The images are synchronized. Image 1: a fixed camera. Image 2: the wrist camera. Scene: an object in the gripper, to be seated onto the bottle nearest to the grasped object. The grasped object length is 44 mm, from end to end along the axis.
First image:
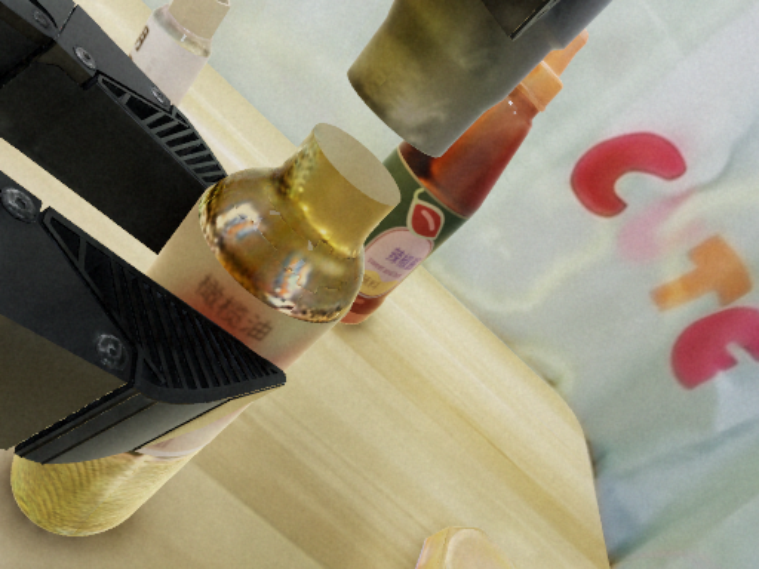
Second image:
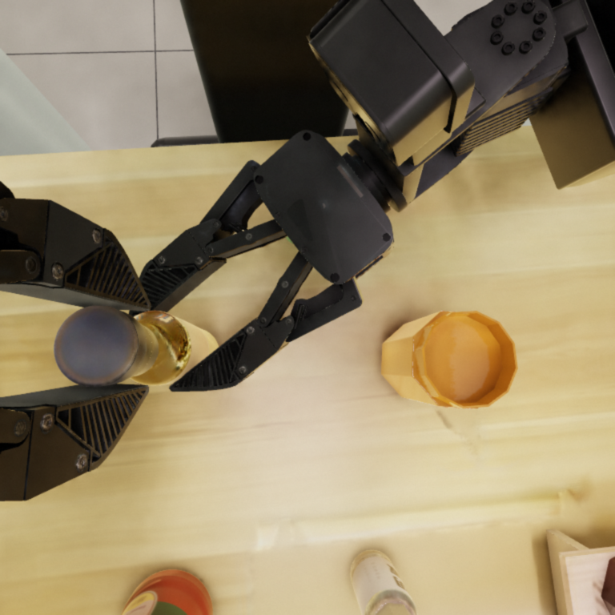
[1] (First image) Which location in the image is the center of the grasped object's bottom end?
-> (395, 114)
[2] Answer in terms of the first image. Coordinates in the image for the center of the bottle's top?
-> (359, 163)
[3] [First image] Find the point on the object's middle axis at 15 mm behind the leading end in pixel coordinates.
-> (443, 56)
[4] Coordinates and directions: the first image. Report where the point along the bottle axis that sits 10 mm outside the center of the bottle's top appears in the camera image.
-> (389, 130)
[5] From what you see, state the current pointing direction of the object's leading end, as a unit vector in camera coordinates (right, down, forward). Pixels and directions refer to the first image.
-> [-0.64, 0.63, 0.44]
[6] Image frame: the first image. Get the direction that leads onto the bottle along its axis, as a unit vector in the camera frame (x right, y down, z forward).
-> [-0.65, 0.62, 0.44]
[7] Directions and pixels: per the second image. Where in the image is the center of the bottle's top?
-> (137, 345)
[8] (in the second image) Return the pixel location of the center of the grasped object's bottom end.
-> (132, 349)
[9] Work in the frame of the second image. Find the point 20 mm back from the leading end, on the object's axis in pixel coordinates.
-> (117, 348)
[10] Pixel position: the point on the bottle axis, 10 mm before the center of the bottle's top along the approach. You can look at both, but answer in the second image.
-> (130, 344)
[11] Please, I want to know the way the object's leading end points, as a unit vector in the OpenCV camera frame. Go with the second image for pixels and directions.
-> [-0.08, 0.13, 0.99]
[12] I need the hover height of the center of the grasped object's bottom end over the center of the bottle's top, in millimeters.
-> 12.5
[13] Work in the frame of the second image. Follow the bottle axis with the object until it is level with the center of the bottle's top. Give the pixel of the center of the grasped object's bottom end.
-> (140, 350)
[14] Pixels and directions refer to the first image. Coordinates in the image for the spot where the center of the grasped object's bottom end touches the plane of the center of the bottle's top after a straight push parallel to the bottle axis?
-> (358, 156)
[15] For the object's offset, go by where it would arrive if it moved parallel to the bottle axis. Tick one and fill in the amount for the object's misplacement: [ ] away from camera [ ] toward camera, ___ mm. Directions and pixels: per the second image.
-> Toward camera, 2.0 mm
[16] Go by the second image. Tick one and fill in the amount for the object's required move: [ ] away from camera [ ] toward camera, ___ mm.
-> Away from camera, 2.0 mm
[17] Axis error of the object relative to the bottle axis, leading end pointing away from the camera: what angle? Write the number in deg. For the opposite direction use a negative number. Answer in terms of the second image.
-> 1
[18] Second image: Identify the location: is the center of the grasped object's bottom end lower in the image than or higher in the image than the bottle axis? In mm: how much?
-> 2.6 mm lower
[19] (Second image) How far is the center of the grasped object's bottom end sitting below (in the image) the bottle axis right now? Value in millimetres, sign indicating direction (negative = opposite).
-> 2.6
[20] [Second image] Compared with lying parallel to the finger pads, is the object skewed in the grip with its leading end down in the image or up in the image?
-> Down
